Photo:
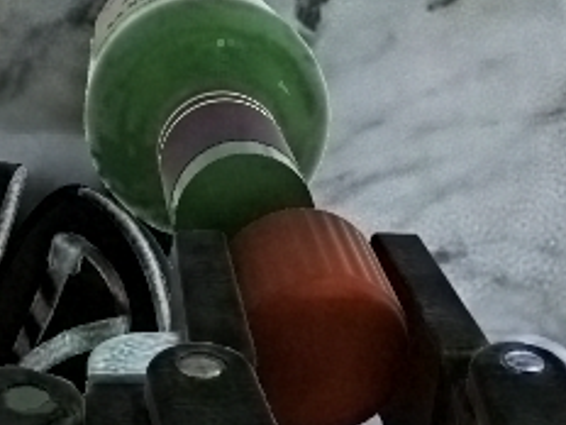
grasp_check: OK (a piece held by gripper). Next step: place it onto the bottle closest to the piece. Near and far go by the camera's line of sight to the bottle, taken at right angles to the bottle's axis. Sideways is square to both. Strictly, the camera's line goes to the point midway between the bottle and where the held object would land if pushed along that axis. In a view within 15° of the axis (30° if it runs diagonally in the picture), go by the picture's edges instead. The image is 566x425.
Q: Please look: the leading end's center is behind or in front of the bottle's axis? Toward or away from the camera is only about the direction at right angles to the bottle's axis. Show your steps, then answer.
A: Leading end at [295, 285], bottle at [245, 222]
Gap along the axis ≈ 5.7 mm
Pushed straight on, it lands at [290, 271]
Its miss has a component of 61.9 px away from the viewer
Scale that way ≈ 6.55 px/mm
Offset = 61.9 / 6.55 = 9.5 mm
=> Behind
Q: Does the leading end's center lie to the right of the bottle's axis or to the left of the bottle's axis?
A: Right
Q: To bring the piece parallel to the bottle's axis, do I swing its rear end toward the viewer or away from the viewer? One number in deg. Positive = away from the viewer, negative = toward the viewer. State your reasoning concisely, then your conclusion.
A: Leading end at [295, 285]
20 mm back along its center line: [320, 356]
If it were straight, that would be at [317, 338]
The difference has a component of 18.1 px away from the viewer
At about 7.21 px/mm, that's 18.1 / 7.21 = 2.5 mm
Its rear end leans asin(2.5 / 20) = 7° that way, so its leading end points toward the viewer
=> -7
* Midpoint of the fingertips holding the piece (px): [290, 296]
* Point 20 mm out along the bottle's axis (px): [261, 268]
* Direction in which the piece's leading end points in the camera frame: [-0.03, -0.43, 0.90]
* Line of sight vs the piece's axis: 28°
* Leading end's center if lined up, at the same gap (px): [249, 234]
